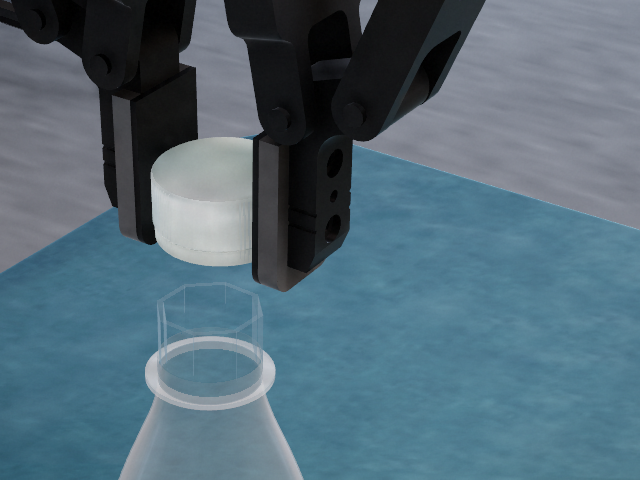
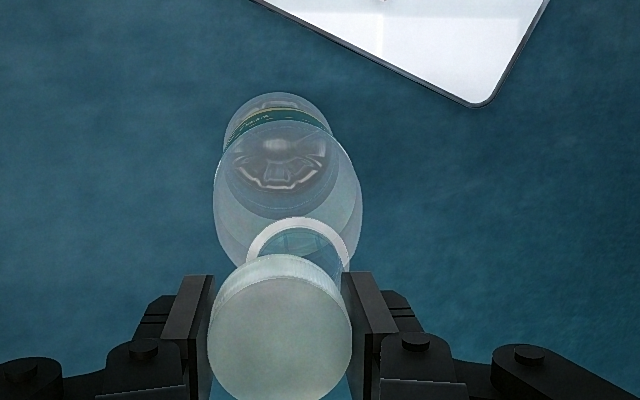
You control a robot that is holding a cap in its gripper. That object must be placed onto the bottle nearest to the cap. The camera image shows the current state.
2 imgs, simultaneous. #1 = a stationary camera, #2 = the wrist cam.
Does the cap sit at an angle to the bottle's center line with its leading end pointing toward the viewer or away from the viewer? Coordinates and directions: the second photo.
Away
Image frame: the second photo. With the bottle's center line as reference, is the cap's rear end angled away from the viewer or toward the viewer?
Toward
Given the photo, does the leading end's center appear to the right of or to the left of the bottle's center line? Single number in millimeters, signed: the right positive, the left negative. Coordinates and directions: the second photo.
-6
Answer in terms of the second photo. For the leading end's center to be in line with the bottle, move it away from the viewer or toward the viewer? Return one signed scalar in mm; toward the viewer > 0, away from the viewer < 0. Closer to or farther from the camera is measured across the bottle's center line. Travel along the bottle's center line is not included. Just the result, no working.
-5
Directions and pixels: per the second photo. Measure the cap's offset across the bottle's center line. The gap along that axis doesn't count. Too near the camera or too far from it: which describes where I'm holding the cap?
Too near the camera.
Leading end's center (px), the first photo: (222, 232)
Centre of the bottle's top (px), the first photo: (209, 308)
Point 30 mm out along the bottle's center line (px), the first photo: (208, 194)
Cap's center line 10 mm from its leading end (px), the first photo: (221, 193)
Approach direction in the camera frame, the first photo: [-0.02, 0.88, 0.47]
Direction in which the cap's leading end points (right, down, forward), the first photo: [0.00, 0.86, 0.50]
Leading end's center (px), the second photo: (278, 315)
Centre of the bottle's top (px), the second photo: (301, 289)
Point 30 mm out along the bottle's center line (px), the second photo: (309, 341)
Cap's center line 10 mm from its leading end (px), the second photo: (279, 333)
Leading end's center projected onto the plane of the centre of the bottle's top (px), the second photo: (276, 276)
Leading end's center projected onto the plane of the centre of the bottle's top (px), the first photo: (223, 323)
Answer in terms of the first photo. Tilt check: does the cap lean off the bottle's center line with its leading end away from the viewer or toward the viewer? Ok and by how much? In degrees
Away, 1.8°
